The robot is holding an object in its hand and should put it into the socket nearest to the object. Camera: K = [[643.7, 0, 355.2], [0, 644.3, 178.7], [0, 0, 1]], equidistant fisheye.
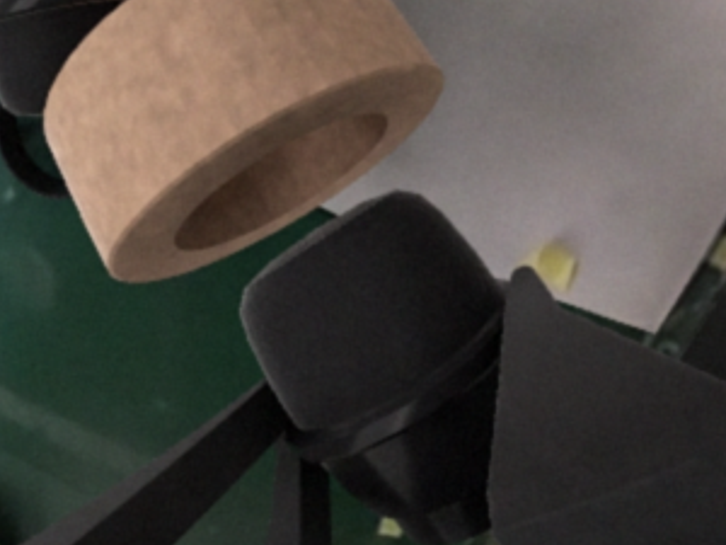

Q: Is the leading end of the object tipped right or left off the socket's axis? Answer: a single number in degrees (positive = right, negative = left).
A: -1.9
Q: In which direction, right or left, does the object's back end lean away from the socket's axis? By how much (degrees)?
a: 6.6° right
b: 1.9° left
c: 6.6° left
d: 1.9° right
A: d
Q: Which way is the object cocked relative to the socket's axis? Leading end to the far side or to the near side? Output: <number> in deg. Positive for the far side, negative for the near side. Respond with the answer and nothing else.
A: -8.6
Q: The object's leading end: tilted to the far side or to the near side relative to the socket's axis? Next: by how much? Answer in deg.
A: 8.6° to the near side
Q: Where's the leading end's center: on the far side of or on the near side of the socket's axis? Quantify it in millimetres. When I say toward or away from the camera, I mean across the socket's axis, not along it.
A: 13.1 mm to the near side
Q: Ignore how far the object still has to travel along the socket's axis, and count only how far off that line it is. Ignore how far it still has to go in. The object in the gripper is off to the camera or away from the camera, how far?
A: To the camera, 13.1 mm.
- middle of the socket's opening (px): (284, 186)
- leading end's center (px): (314, 230)
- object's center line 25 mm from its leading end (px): (389, 343)
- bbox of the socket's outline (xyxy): [174, 113, 388, 250]
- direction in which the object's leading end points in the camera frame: [-0.55, -0.83, 0.04]
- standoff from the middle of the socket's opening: 13.2 mm
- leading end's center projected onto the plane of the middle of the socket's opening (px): (278, 170)
